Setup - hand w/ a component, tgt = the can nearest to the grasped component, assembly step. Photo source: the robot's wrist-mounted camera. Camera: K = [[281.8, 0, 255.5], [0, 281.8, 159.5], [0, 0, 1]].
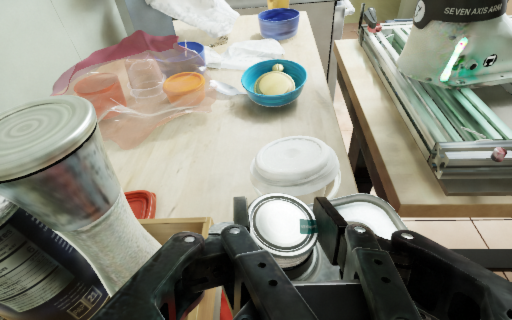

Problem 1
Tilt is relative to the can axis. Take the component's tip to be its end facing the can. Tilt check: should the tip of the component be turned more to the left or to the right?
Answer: right
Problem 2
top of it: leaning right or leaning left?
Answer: right
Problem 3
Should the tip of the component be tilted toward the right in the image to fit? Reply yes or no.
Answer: yes
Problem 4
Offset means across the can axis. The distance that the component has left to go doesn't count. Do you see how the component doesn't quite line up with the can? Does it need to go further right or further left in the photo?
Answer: It needs to go further right.
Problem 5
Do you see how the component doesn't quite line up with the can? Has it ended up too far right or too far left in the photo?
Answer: It's ended up too far left.
